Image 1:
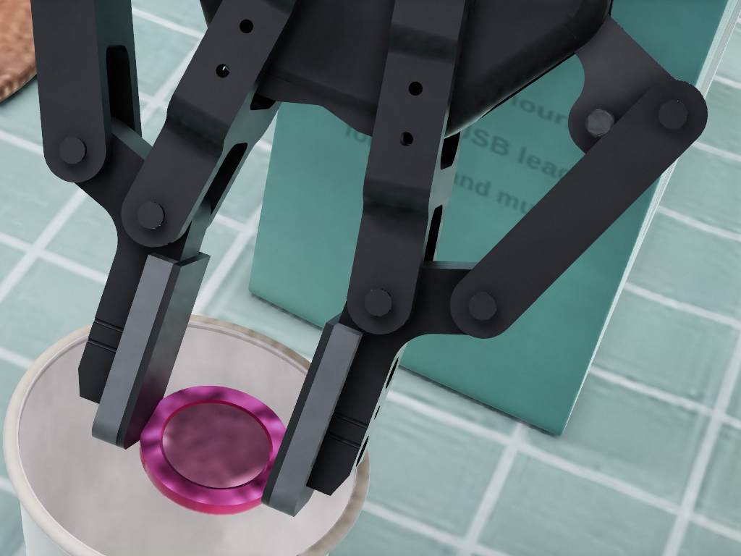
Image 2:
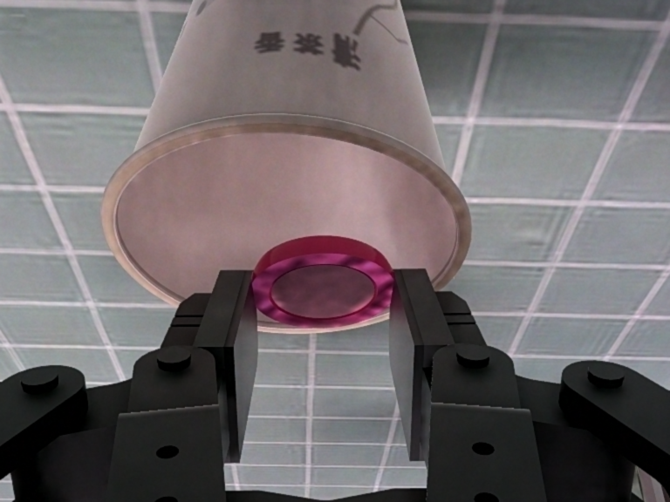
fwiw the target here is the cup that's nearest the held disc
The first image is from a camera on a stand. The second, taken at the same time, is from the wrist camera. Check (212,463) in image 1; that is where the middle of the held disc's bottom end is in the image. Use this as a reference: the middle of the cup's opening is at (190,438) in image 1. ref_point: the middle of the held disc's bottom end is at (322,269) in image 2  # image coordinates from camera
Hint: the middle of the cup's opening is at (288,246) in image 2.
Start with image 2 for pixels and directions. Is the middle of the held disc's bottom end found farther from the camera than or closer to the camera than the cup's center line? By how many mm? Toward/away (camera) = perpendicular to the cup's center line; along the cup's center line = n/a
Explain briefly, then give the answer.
Image 2: leading end at (322,269), cup at (288,246)
Image 1: leading end at (212,463), cup at (190,438)
Let g be the gap along the axis, d the offset away from image 2's camera, and s the offset to the right in image 2
s ≈ 7.1 mm
In image 2 it looks 4.5 mm out along the axis: 0.81 g + 0.58 d - 0.02 s = 4.5
In image 1 it looks -4.2 mm out along the axis: 0.66 g - 0.71 d - 0.24 s = -4.2
Solving: g = 1.9 mm, d = 5.3 mm
So: farther, 5.3 mm

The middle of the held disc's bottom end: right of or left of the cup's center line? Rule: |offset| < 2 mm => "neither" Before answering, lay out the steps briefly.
Leading end at (322,269), cup at (288,246)
Gap along the axis ≈ 1.8 mm
Pushed straight in, it lands at (323,262)
Its miss has a component of 34.6 px right
Scale that way ≈ 4.86 px/mm
Offset = 34.6 / 4.86 = 7.1 mm
So: right
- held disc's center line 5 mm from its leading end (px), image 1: (216,447)
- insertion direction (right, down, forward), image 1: [-0.17, 0.71, 0.68]
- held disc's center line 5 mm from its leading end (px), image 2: (323,289)
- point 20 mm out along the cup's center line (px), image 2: (284,332)
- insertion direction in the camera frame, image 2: [0.00, -0.81, 0.58]
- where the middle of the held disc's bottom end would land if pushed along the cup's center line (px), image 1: (211,469)
